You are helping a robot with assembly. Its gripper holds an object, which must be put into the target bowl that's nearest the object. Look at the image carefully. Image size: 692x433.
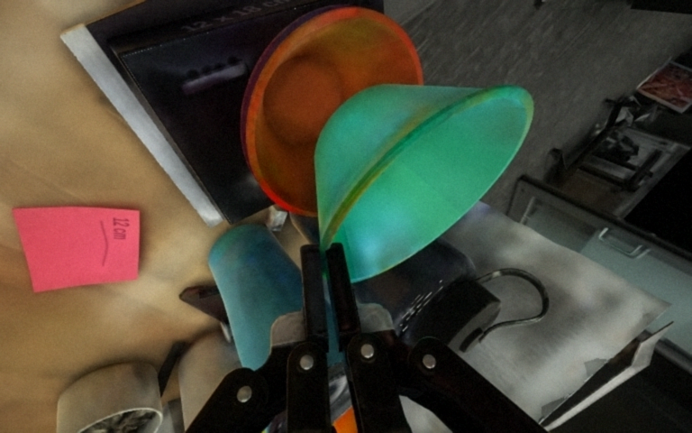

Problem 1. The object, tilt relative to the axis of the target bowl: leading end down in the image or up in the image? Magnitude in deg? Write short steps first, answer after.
Leading end at (362, 136)
50 mm back along its center line: (419, 197)
If it were straight, that would be at (426, 177)
The difference has a component of 21.5 px down in the image
At about 2.17 px/mm, that's 21.5 / 2.17 = 9.9 mm
Its rear end leans asin(9.9 / 50) = 11° that way, so its leading end points up in the image
=> 11° up
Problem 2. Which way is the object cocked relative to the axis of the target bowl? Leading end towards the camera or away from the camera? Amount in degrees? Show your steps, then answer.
If it were straight, the object would be seen about 44° from end-on
It's seen about 54° from end-on
Its rear end leans 54 - 44 = 10° away from the camera, so its leading end points towards the camera
=> 10° towards
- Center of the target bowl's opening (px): (348, 130)
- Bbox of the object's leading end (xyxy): [313, 83, 407, 179]
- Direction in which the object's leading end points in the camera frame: [-0.54, -0.71, 0.45]
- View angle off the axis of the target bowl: 41°
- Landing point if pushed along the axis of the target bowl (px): (349, 128)
